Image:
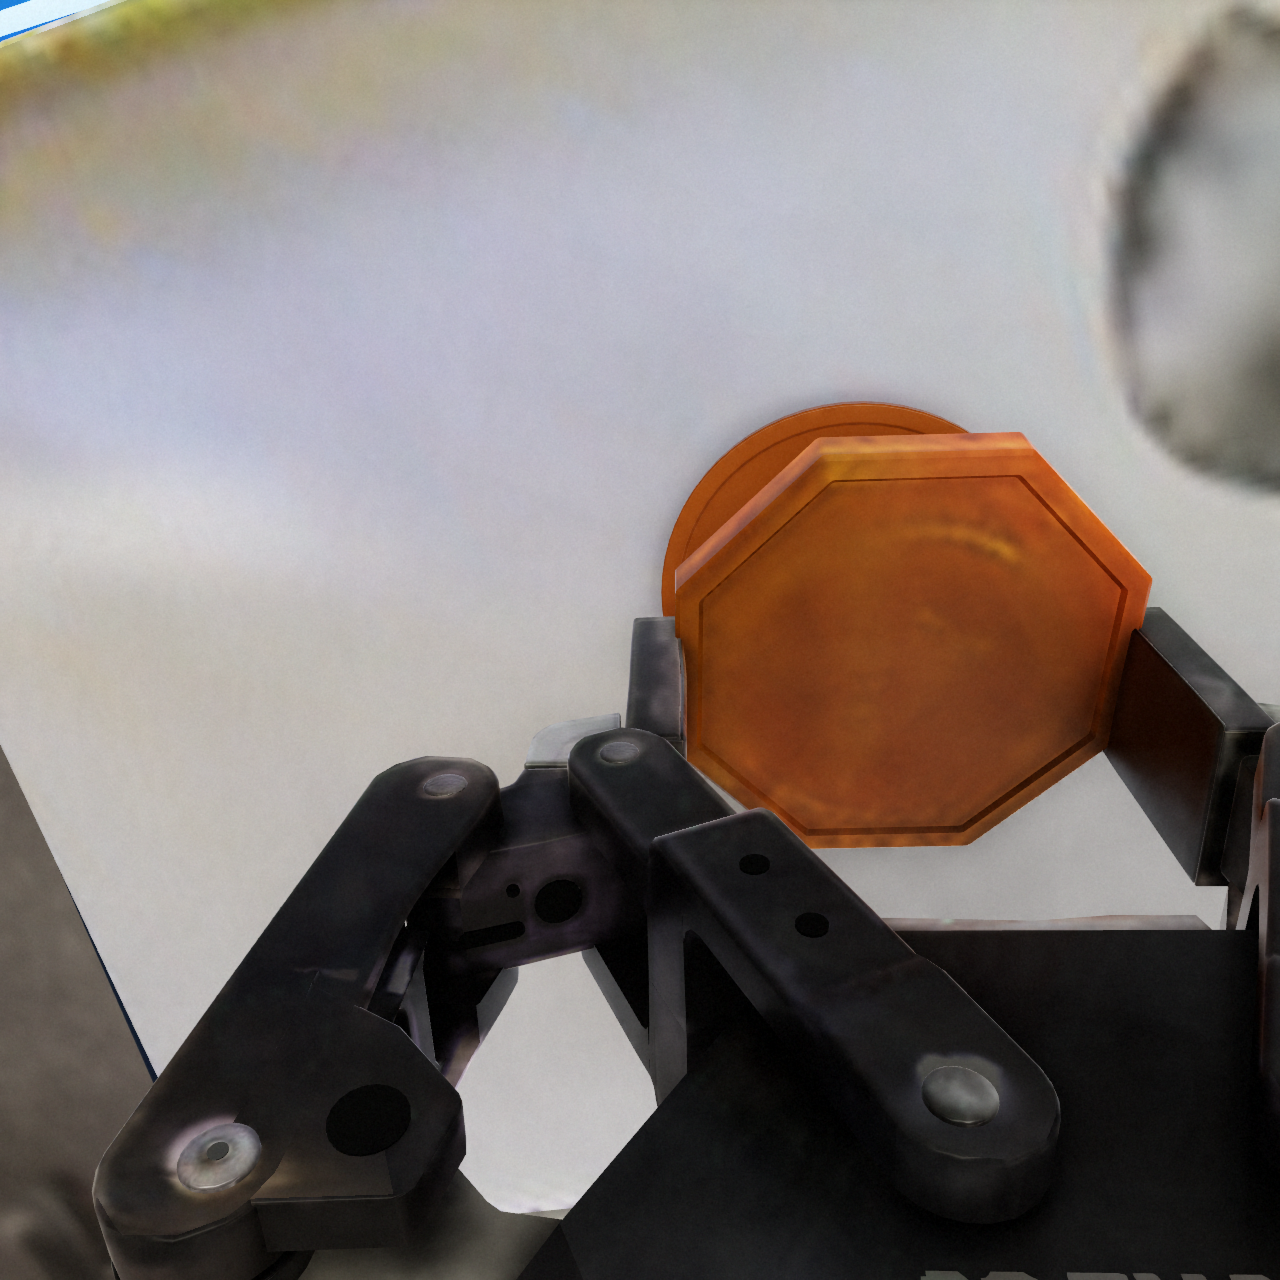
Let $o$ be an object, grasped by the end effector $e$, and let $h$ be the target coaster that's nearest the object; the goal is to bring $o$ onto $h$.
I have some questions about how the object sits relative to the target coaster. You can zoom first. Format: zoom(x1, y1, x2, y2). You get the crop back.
zoom(510, 230, 1240, 960)
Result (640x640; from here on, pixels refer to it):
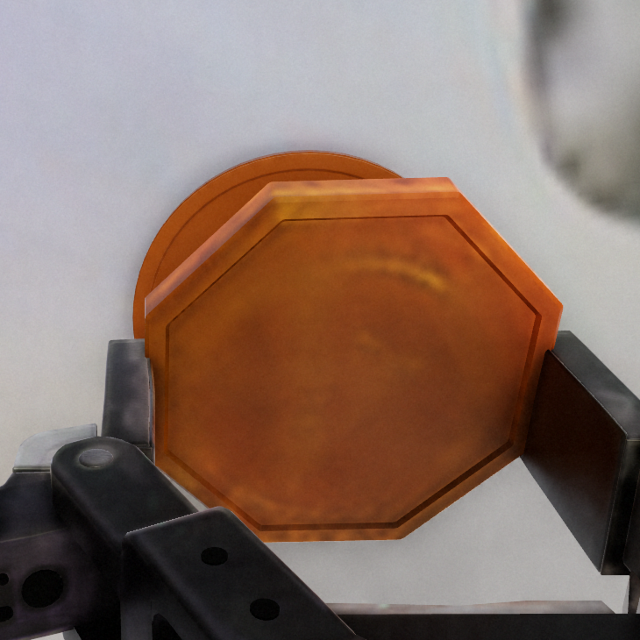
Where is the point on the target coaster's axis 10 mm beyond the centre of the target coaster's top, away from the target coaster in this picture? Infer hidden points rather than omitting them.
(303, 340)
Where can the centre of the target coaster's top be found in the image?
(301, 324)
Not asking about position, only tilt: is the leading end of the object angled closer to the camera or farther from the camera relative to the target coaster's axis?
Closer
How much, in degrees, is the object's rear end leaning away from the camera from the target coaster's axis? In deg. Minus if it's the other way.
12
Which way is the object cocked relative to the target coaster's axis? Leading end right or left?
Left
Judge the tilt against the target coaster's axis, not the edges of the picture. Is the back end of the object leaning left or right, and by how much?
Right, 4°
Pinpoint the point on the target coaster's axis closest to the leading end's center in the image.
(307, 385)
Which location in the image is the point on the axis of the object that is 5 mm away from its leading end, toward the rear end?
(342, 379)
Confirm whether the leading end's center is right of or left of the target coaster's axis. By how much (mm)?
5.2 mm right
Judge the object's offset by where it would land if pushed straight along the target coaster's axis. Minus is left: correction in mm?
-5.2 mm
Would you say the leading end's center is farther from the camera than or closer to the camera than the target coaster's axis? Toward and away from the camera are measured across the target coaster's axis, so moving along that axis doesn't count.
Closer
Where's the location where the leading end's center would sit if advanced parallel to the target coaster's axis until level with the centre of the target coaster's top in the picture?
(325, 305)
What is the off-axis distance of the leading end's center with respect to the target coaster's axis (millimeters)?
6.0
